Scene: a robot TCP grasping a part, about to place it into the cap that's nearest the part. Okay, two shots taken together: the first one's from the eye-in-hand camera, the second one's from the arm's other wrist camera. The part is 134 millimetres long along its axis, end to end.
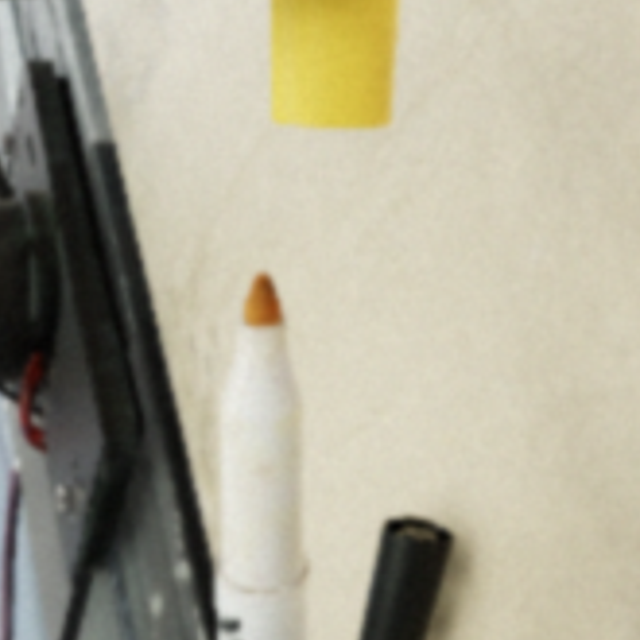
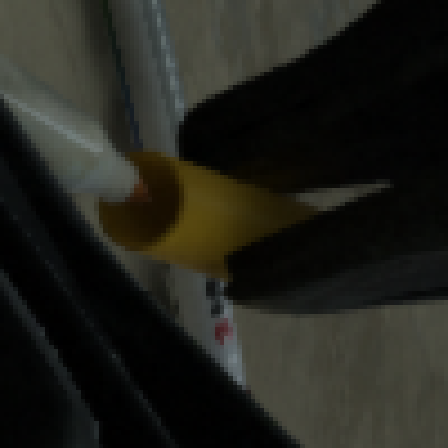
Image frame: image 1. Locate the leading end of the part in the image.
(262, 273)
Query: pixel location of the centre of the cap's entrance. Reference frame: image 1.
(331, 121)
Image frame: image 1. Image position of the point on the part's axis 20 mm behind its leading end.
(262, 456)
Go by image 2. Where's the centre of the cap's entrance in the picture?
(140, 200)
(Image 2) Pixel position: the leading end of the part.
(144, 198)
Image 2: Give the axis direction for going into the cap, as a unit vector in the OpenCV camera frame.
[0.63, 0.23, 0.74]
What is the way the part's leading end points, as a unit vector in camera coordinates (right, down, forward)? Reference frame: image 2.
[0.67, 0.40, 0.62]
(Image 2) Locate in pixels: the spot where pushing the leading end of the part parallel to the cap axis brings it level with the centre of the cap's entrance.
(205, 218)
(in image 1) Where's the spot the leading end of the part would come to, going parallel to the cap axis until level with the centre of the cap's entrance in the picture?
(263, 127)
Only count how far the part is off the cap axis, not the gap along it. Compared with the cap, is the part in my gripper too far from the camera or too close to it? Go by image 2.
It's too close to the camera.
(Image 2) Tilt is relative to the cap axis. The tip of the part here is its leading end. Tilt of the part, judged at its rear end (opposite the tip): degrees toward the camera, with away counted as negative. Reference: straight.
-8.4°
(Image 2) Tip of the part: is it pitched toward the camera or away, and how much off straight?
Toward, 8.4°
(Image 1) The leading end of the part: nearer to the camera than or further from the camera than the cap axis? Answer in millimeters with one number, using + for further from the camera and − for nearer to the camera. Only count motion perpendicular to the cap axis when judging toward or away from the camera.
-5.6
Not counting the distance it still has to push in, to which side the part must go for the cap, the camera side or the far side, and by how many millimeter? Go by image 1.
To the far side, 5.6 mm.
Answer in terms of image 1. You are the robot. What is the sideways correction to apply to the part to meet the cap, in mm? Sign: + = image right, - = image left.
+6.0 mm
